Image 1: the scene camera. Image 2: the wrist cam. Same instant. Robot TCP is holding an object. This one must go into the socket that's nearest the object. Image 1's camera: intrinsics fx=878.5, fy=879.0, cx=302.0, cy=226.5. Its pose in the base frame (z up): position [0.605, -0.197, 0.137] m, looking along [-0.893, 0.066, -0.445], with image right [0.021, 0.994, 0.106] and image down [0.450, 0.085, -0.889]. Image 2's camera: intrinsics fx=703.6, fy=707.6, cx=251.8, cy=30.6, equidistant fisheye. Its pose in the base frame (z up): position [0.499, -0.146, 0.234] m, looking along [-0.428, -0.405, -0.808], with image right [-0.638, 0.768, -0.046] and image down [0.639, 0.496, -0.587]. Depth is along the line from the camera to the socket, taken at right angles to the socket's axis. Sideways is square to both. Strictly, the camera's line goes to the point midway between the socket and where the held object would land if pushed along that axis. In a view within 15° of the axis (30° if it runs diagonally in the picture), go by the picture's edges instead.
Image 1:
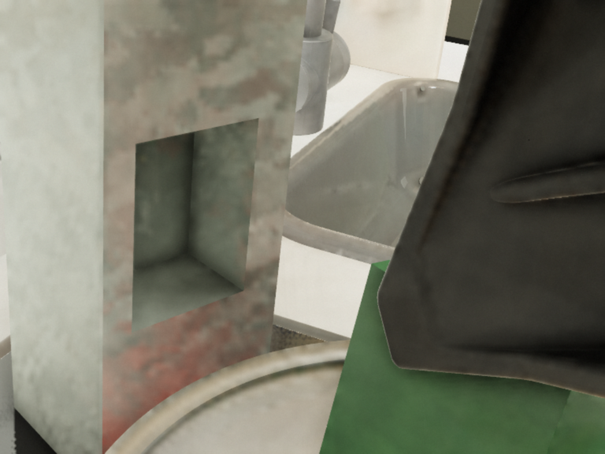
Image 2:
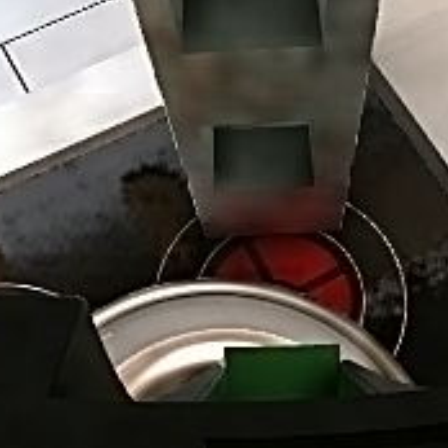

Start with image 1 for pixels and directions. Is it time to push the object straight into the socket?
Not yet. Twist the object 8° counterclockwise, as seen from its rear end. Then guide it straight in.

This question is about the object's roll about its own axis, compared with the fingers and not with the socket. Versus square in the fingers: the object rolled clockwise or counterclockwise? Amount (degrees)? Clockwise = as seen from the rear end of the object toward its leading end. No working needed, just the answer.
clockwise, 7°
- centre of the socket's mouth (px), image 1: (195, 225)
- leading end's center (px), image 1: (394, 351)
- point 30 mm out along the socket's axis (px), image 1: (289, 285)
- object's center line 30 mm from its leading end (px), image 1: (536, 448)
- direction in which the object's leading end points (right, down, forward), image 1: [-0.67, -0.41, 0.62]
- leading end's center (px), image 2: (273, 358)
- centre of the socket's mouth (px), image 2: (261, 159)
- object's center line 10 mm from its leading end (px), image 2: (274, 396)
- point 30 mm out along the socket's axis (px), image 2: (266, 259)
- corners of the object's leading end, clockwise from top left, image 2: (224, 346), (339, 343), (311, 366), (217, 368)
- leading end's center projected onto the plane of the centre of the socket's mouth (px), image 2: (262, 159)
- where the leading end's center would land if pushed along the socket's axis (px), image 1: (196, 224)
